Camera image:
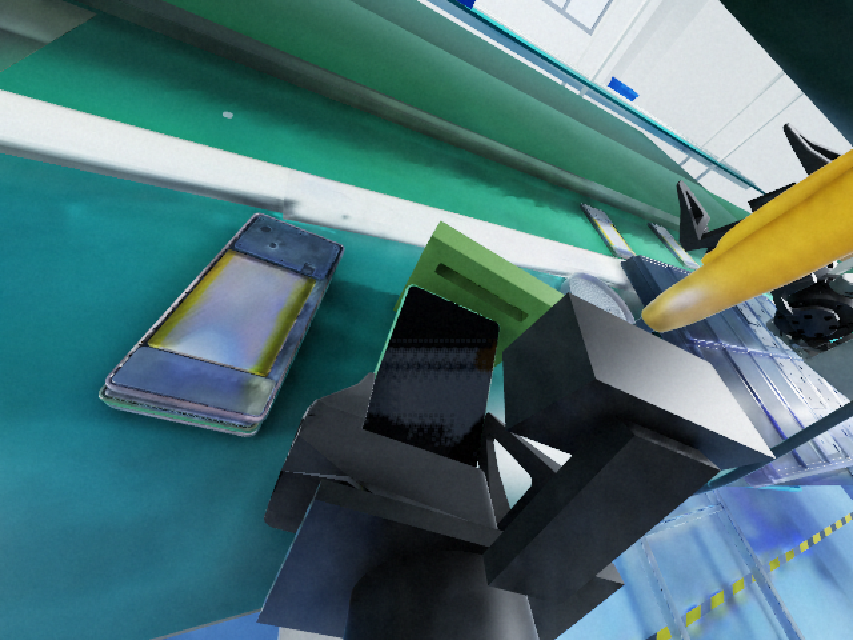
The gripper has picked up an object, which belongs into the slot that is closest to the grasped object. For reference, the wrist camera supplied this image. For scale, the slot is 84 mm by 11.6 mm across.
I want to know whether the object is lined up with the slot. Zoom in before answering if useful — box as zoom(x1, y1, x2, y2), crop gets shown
zoom(340, 210, 630, 500)
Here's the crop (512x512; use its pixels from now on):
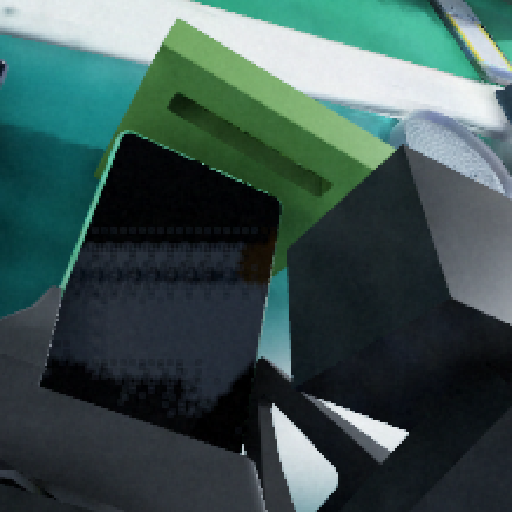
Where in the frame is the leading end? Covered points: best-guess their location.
(203, 166)
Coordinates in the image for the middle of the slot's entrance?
(250, 146)
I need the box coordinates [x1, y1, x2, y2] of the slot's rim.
[166, 91, 335, 198]
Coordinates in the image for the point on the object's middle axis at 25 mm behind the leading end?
(190, 216)
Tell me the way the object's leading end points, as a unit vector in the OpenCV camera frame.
[0.27, -0.85, 0.46]
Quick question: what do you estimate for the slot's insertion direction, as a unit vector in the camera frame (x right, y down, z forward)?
[0.32, -0.69, 0.65]
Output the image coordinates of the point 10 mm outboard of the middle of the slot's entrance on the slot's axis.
(246, 160)
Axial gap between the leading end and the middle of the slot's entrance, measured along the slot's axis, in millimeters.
19 mm
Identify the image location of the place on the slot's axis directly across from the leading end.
(242, 174)
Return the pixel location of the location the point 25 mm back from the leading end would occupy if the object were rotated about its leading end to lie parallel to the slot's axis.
(187, 206)
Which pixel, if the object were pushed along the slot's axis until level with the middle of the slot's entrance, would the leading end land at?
(213, 139)
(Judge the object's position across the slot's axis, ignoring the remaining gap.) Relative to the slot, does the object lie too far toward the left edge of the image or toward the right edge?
It lies too far toward the left edge.
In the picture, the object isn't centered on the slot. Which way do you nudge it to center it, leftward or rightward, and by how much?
Rightward, 17 mm
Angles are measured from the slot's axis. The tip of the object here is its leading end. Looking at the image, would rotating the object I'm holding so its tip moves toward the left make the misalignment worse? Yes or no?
Yes
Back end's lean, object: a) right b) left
a
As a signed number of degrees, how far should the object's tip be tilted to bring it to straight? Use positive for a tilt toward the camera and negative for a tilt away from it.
-14°
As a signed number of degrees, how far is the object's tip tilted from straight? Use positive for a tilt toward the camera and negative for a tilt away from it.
+14°
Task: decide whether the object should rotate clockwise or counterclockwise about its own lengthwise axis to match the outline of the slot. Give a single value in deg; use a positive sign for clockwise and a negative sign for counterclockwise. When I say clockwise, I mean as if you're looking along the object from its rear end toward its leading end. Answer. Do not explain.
-1
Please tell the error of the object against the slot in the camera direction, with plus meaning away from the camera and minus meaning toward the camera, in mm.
+3 mm
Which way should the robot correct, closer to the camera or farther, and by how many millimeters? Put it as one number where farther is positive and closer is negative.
-3 mm
